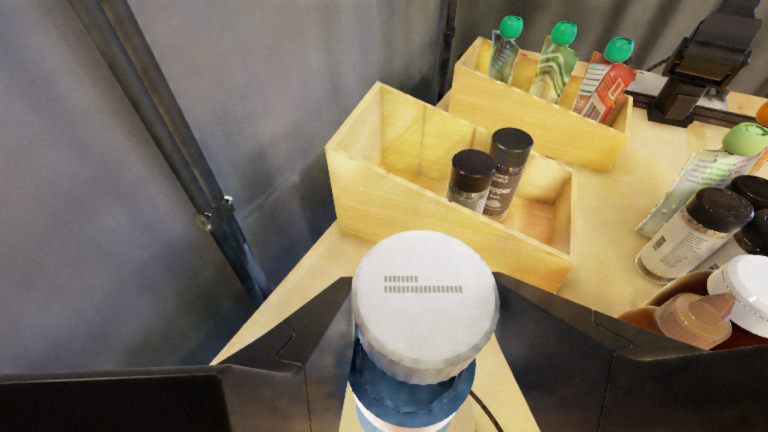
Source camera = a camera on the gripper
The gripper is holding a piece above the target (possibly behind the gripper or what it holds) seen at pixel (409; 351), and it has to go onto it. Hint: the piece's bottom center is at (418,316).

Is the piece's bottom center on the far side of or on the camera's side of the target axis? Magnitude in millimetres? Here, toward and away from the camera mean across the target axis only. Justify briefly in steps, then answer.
Bottom at (418,316), target at (409,351)
Gap along the axis ≈ 4.6 mm
Pushed straight on, it lands at (417,323)
Its miss has a component of 29.0 px away from the camera
Scale that way ≈ 2.98 px/mm
Offset = 29.0 / 2.98 = 9.7 mm
So: far side, 9.7 mm

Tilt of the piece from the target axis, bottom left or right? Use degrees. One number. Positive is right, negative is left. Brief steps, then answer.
Bottom at (418,316)
20 mm back along its center line: (424,291)
If it were straight, that would be at (423,285)
The difference has a component of 1.9 px right
At about 3.6 px/mm, that's 1.9 / 3.6 = 0.5 mm
Its top leans asin(0.5 / 20) = 1° that way, so its bottom points left
So: -1

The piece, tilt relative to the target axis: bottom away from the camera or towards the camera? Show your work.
If it were straight, the piece would be seen about 25° from end-on
It's seen about 21° from end-on
Its top leans 25 - 21 = 4° towards the camera, so its bottom points away from the camera
So: away

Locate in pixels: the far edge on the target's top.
(416,301)

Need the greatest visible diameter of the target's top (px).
114 px

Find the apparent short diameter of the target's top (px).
108 px

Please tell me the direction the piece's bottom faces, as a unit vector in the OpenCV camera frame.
[0.00, 0.60, 0.80]
